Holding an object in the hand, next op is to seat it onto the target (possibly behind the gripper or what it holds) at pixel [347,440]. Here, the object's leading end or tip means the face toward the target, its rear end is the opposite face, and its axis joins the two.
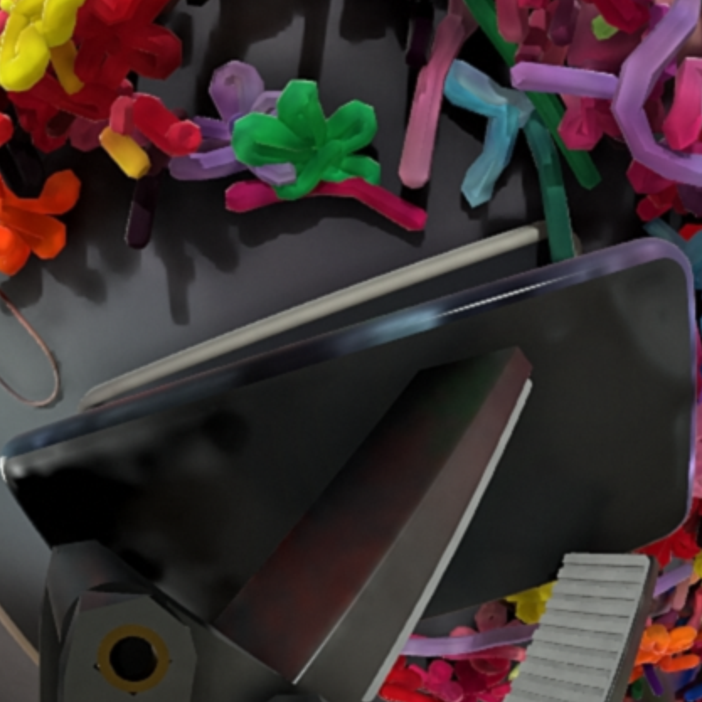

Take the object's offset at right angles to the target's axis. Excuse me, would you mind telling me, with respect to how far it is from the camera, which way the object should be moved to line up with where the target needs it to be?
Farther from the camera

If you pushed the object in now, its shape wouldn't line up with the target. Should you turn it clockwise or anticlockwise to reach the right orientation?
Turn it anticlockwise.

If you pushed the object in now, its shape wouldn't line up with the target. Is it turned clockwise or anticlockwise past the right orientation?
It's turned clockwise past it.

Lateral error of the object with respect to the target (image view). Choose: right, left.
Right
